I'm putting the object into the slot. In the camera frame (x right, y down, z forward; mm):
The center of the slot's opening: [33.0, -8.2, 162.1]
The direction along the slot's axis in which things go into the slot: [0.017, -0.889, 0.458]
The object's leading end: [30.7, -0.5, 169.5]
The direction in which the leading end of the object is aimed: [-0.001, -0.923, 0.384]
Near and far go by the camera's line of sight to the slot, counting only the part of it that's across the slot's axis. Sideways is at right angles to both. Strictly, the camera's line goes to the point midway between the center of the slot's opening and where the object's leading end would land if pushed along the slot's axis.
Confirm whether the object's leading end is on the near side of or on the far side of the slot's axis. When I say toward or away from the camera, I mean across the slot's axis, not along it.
far side
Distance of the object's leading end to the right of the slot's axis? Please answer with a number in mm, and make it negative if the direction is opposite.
-4
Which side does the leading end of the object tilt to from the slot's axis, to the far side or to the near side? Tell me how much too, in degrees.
near side, 5°
